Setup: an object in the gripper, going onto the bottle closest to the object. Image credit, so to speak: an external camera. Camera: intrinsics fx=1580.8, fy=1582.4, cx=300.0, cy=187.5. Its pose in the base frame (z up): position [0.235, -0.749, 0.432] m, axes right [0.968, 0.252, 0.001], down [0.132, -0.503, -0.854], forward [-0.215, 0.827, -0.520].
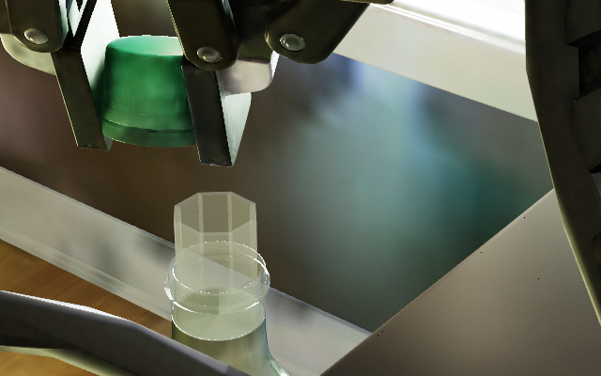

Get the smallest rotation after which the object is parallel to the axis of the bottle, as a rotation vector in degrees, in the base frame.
[16, 0, 0]
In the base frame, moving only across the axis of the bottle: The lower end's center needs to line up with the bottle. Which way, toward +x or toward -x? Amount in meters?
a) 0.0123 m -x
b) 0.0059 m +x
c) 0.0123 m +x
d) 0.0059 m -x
c
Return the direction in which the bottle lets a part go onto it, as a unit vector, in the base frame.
[0.00, 0.00, -1.00]
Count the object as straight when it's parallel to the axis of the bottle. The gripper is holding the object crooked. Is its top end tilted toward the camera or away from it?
away
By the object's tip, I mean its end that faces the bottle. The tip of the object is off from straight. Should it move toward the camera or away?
away
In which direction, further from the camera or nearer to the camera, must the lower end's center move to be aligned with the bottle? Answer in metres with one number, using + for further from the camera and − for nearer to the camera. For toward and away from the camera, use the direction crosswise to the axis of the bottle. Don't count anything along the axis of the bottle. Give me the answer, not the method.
0.0002
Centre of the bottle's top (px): (215, 213)
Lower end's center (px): (156, 133)
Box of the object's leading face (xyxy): [101, 119, 210, 147]
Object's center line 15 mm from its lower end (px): (159, 69)
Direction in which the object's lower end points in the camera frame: [-0.08, 0.96, 0.27]
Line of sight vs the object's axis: 76°
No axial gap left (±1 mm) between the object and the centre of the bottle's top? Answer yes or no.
No
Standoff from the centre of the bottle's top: 0.0227 m
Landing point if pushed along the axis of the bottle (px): (160, 216)
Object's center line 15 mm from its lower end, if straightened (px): (152, 75)
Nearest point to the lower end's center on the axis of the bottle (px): (212, 130)
